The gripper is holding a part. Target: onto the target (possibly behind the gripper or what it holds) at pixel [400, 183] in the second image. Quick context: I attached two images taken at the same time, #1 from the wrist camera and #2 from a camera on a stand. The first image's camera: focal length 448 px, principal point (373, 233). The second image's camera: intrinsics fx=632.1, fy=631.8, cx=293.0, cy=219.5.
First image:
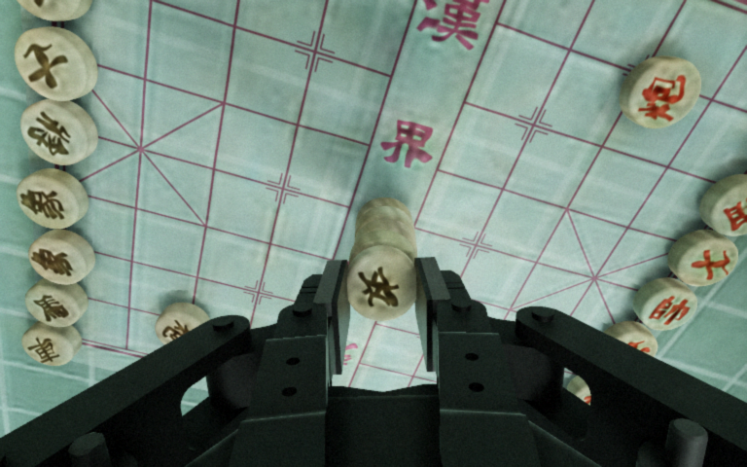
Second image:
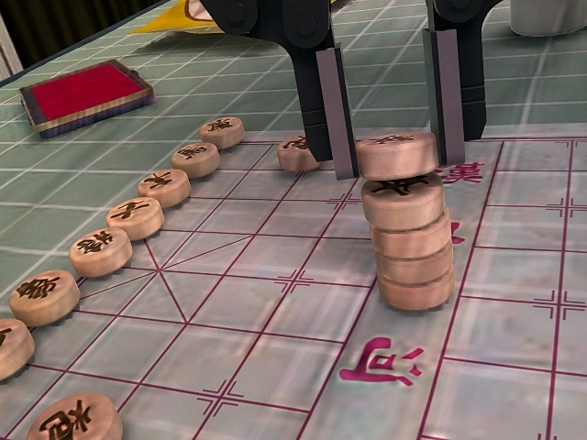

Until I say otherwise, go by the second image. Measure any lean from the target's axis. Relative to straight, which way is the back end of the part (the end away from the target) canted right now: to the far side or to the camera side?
Far side
